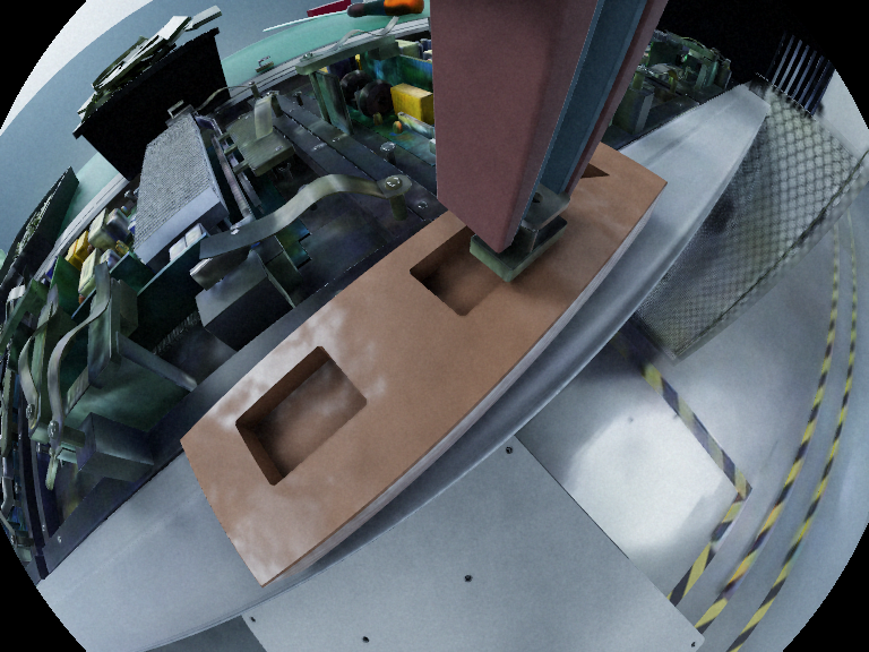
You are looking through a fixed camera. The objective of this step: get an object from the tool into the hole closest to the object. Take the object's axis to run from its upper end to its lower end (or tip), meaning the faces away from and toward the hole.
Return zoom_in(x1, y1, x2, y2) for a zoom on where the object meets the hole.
zoom_in(380, 50, 720, 390)
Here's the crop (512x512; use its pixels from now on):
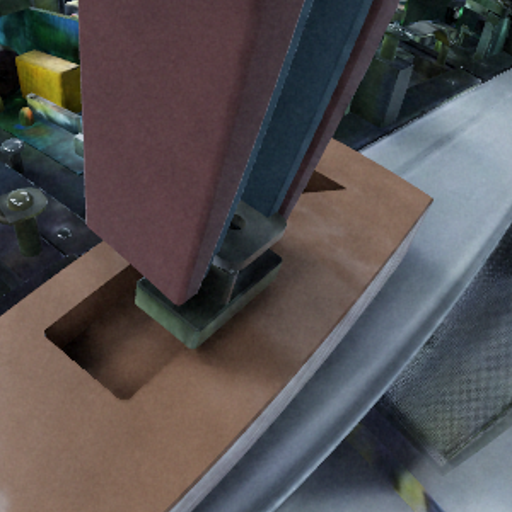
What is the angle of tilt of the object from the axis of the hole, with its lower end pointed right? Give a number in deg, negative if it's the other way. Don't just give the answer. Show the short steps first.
Lower end at (209, 288)
10 mm back along its center line: (219, 246)
If it were straight, that would be at (216, 245)
The difference has a component of 3.0 px right
At about 6.58 px/mm, that's 3.0 / 6.58 = 0.5 mm
Its upper end leans asin(0.5 / 10) = 3° that way, so its lower end points left
Answer: -3
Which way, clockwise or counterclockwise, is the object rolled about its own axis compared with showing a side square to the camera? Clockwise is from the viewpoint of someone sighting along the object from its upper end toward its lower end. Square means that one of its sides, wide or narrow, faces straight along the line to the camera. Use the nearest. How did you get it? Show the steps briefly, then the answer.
Across its lower end, its midline runs from (180, 266) to (238, 311)
Square to the camera, that would run from (171, 278) to (246, 298)
So it's rolled about 29° clockwise
Answer: Clockwise
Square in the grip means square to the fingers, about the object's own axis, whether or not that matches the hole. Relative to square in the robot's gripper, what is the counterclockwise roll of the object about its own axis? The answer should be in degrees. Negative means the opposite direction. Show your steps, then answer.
Across its lower end, its midline runs from (180, 266) to (238, 311)
Square in the fingers, that would run from (181, 266) to (238, 311)
So it's rolled about 1° counterclockwise
Answer: 1
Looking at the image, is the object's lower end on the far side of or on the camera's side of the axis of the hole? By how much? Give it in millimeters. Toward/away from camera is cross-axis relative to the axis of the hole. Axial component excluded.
Far side, 5.1 mm
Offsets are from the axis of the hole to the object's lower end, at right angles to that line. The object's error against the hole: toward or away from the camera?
Away
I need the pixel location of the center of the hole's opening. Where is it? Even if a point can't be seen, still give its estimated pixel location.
(144, 312)
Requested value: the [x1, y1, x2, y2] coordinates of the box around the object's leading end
[132, 237, 277, 351]
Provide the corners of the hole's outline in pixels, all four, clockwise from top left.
(40, 333), (159, 242), (241, 296), (124, 403)
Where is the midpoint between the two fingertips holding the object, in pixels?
(191, 212)
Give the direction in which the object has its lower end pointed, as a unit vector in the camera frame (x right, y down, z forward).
[0.04, 0.43, 0.90]
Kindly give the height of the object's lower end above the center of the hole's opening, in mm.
2.4 mm
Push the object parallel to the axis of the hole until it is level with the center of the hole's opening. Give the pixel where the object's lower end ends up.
(207, 297)
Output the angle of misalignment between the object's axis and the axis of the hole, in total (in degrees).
3 deg
